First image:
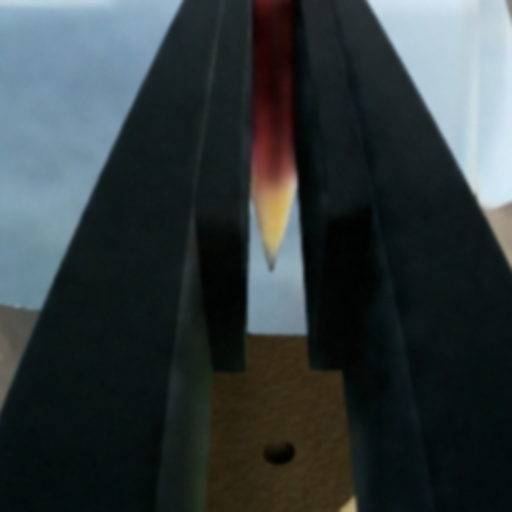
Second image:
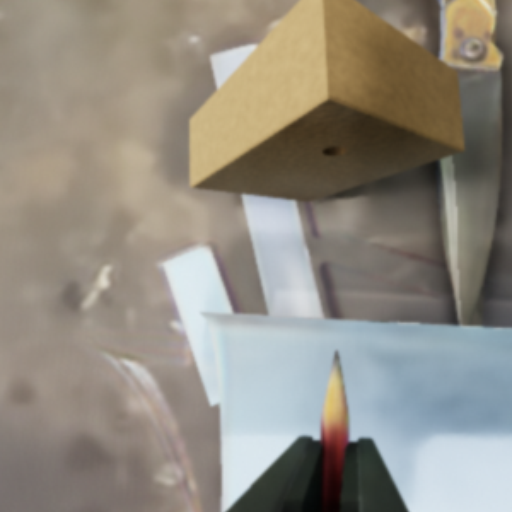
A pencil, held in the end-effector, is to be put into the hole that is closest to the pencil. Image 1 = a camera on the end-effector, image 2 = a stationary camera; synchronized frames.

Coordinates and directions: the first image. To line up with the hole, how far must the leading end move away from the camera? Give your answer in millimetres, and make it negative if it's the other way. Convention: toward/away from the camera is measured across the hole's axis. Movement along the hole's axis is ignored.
2
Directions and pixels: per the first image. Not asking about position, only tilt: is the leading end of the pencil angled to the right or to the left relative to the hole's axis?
Left
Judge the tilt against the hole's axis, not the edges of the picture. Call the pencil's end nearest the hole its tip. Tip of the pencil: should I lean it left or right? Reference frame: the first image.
Right.
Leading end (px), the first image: [271, 271]
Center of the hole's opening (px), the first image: [279, 452]
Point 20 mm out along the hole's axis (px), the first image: [272, 397]
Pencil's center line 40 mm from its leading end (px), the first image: [274, 19]
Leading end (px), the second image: [336, 350]
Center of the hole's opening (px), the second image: [334, 151]
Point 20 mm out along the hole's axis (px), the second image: [338, 222]
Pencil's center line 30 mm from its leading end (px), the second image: [333, 472]
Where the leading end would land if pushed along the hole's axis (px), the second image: [326, 149]
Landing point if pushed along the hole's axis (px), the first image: [289, 458]
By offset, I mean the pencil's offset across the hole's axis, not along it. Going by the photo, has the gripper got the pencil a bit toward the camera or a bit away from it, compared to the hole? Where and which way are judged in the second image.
A bit toward the camera, 2 mm.
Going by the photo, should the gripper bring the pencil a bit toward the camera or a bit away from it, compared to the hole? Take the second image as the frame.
A bit away from the camera, 2 mm.
